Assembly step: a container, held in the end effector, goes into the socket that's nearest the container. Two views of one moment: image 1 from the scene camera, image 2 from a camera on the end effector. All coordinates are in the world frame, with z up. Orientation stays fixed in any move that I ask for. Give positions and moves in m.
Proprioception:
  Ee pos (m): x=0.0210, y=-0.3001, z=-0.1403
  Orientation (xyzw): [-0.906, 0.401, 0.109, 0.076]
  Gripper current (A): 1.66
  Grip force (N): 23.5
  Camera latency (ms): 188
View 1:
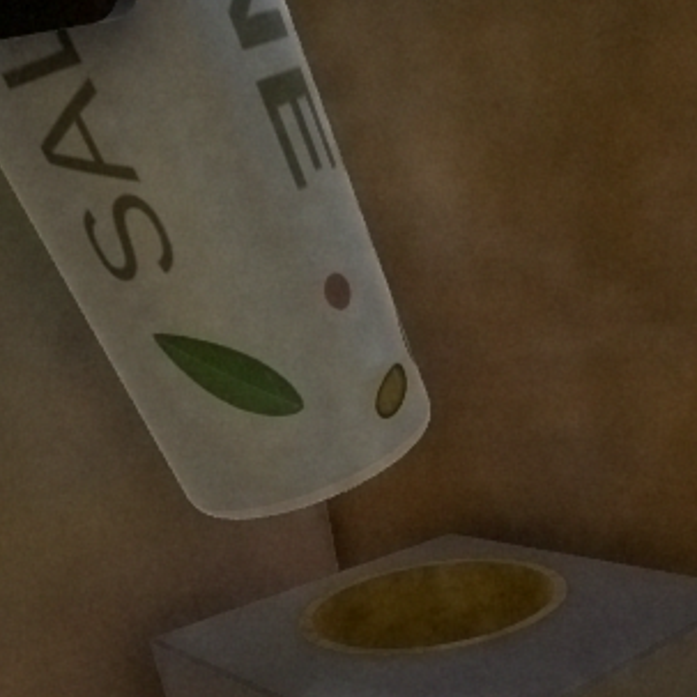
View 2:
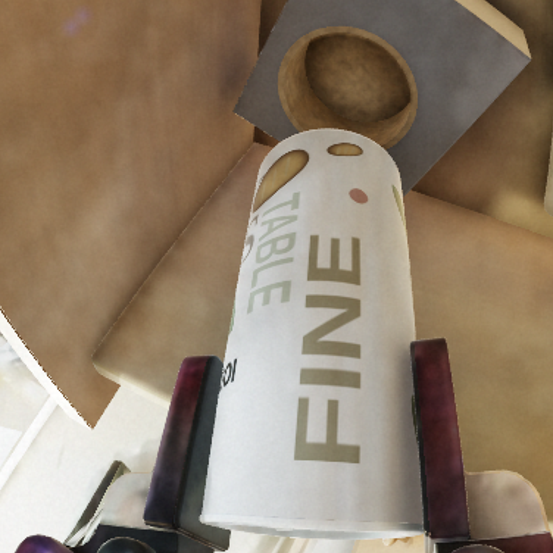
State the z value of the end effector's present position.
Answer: -0.1403 m
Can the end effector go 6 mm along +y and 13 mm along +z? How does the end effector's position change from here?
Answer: x=0.0000, y=0.0060, z=0.0130
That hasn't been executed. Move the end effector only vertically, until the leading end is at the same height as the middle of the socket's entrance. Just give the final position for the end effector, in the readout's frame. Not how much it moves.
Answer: x=0.0210, y=-0.3001, z=-0.1655
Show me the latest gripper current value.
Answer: 1.66 A
